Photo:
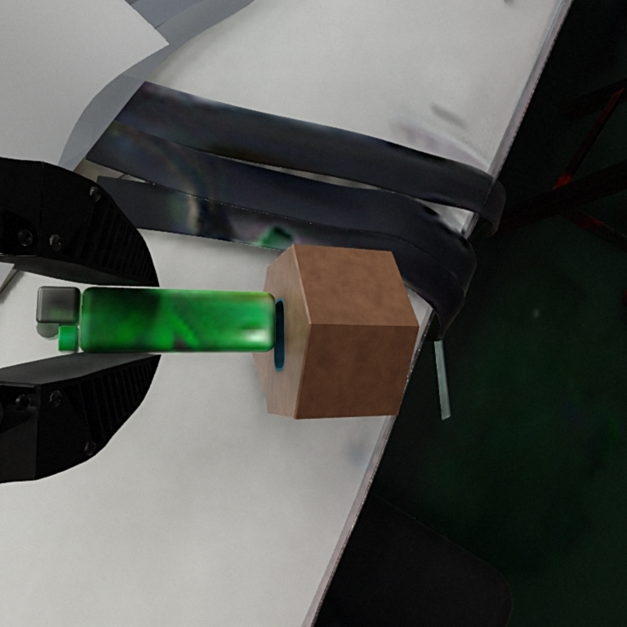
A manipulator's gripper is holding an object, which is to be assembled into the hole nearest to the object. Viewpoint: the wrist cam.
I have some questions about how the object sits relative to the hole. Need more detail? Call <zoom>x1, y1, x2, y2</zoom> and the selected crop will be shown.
<zoom>0, 200, 330, 530</zoom>
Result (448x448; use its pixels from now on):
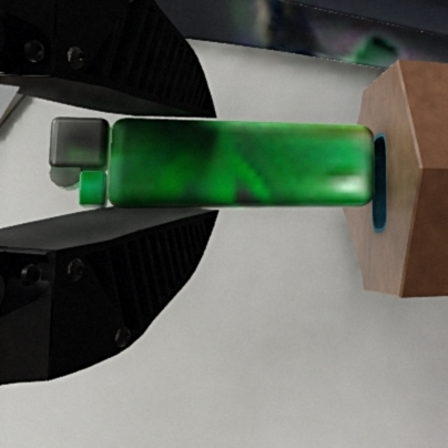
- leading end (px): [372, 166]
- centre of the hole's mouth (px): [378, 182]
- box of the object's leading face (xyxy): [367, 128, 377, 204]
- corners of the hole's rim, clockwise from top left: [372, 141], [385, 133], [386, 227], [372, 229]
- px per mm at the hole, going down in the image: 3.5
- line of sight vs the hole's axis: 74 deg
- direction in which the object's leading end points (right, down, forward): [0.94, 0.03, 0.33]
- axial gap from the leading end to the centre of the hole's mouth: 0.2 cm
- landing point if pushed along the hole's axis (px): [378, 166]
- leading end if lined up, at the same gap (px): [372, 182]
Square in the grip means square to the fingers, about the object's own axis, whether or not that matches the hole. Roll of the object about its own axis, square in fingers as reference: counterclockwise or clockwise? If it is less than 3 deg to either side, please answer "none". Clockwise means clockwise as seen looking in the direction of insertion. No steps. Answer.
counterclockwise
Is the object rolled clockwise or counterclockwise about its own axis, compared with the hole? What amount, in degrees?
2 deg counterclockwise
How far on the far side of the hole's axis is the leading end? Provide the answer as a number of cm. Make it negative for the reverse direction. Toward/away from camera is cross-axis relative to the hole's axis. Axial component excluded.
0.0
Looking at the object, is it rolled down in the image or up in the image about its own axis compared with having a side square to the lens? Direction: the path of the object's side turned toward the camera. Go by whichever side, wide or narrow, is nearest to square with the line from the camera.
up
